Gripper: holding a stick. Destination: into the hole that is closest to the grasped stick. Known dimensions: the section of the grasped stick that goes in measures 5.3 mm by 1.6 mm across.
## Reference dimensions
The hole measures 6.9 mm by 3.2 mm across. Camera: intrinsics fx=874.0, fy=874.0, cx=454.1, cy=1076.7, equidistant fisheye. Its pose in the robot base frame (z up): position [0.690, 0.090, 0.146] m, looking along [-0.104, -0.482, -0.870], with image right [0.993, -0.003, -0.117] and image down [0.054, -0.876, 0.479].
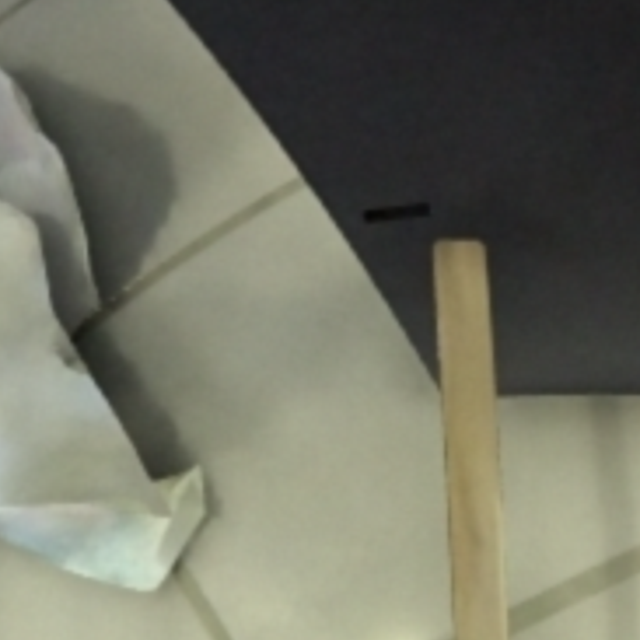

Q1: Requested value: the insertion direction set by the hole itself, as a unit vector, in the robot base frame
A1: [-0.05, 1.00, 0.00]
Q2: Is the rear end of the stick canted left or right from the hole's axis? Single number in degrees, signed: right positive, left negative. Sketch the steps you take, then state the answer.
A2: Leading end at (458, 242)
30 mm back along its center line: (471, 500)
If it were straight, that would be at (474, 504)
The difference has a component of 3.6 px left
At about 10.41 px/mm, that's 3.6 / 10.41 = 0.3 mm
Its rear end leans asin(0.3 / 30) = 1° that way, so its leading end points right
Answer: -1
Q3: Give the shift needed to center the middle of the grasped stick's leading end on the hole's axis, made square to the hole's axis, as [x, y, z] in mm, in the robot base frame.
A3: [-5.7, -0.3, 1.6]
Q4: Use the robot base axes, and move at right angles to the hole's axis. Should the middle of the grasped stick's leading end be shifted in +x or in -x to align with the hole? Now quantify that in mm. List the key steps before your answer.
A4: Move right ≈ -5.8 mm, along [0.99, 0.05, -0.12]
Move away from the camera ≈ -0.9 mm, along [-0.12, -0.01, -0.99]
x: -5.8 × 0.99 + -0.9 × -0.12 = -5.6 mm
Answer: 5.6 mm -x
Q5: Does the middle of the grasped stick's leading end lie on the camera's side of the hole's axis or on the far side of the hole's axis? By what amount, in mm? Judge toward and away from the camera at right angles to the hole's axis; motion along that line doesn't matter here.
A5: 0.9 mm to the far side
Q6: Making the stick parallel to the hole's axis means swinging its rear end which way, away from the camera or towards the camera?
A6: Away
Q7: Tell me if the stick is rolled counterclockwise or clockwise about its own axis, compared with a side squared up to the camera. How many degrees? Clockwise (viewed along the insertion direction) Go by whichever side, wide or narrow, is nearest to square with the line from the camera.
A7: Hard to tell from this view: probably between 13 deg clockwise and 18 deg counterclockwise. I'd look again from closer, or from another side.
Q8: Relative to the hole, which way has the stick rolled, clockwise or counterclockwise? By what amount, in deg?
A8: Unclear from this view: probably between 41 deg clockwise and 10 deg clockwise. A closer look or another angle would help.
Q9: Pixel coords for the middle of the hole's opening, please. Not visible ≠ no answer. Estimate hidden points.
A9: (397, 213)
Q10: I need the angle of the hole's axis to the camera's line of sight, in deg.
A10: 62
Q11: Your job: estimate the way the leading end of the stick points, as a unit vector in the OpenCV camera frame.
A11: [-0.04, -0.91, -0.42]
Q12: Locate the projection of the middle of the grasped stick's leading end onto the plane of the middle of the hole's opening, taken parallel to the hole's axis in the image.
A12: (456, 213)
